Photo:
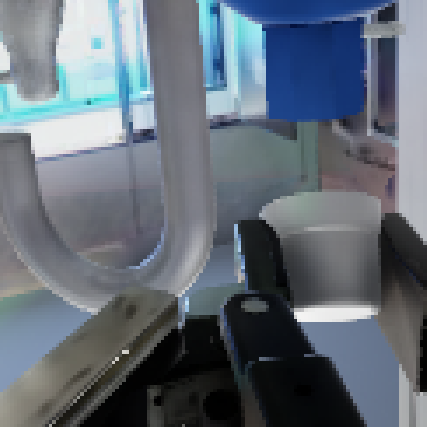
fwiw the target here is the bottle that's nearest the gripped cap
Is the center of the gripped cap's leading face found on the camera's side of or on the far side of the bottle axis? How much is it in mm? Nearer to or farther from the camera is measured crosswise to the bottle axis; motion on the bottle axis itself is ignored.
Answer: Hard to tell from this view: somewhere between 6.0 mm to the camera's side and 8.0 mm to the far side. A closer look or another angle would help.
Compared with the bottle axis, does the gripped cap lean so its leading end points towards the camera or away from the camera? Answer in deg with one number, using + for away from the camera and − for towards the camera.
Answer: +36.3
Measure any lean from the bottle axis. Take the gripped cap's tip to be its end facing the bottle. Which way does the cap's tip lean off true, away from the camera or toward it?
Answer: Away
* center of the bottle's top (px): (314, 110)
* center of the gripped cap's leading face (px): (319, 208)
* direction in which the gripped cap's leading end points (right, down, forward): [-0.02, -0.96, 0.27]
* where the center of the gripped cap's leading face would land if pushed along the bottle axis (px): (315, 110)
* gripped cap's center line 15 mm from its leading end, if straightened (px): (322, 272)
